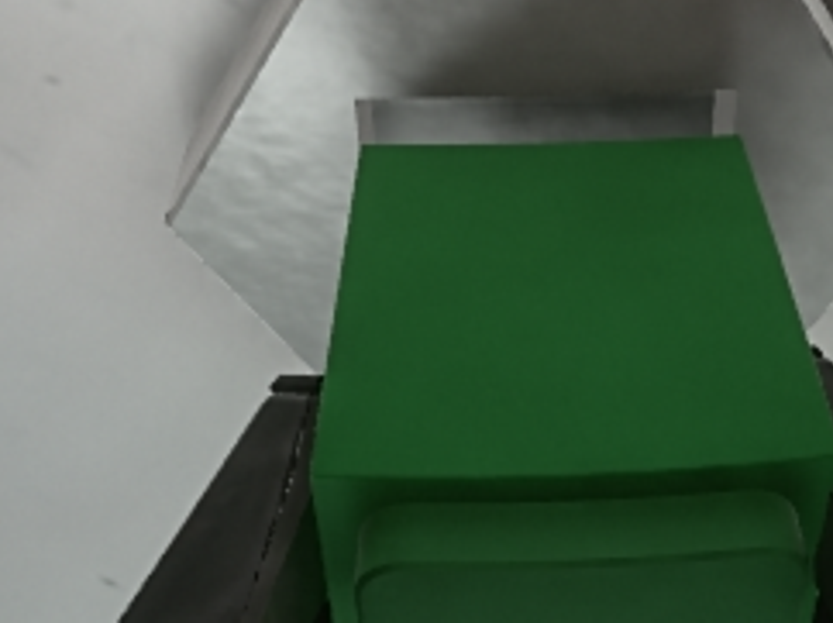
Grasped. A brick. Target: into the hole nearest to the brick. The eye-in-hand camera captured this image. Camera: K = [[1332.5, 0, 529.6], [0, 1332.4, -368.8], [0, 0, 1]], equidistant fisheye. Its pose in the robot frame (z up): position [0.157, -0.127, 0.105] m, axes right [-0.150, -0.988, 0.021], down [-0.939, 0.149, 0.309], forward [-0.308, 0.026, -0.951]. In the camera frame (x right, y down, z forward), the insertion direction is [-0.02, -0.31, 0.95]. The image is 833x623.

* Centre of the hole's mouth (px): [547, 233]
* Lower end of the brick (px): [552, 288]
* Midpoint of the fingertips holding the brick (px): [555, 431]
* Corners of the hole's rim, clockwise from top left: [354, 98], [737, 88], [712, 339], [382, 348]
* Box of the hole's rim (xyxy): [354, 88, 737, 348]
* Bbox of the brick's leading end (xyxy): [359, 133, 741, 414]
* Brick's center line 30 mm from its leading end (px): [570, 540]
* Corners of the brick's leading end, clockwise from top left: [359, 143], [741, 133], [719, 404], [382, 414]
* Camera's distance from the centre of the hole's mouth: 12.8 cm
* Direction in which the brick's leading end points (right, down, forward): [-0.03, -0.18, 0.98]

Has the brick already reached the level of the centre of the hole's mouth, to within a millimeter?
No
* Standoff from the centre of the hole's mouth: 8 mm
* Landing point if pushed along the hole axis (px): [549, 227]

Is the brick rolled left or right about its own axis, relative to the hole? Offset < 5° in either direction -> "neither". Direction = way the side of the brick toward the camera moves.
neither

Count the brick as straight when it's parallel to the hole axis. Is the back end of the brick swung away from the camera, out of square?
No

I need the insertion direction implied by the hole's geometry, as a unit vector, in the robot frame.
[0.00, 0.00, -1.00]

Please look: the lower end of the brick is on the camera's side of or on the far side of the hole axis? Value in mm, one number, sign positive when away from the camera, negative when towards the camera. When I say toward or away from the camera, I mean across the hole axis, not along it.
-1

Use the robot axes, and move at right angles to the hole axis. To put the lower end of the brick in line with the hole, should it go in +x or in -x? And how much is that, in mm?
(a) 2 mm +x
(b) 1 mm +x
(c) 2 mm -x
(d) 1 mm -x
d

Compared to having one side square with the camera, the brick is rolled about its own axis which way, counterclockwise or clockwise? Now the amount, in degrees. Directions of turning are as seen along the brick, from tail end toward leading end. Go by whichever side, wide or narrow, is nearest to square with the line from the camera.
Clockwise, 3°

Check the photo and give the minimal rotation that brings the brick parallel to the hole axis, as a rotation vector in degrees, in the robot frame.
[-2, -7, 0]
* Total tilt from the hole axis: 7°
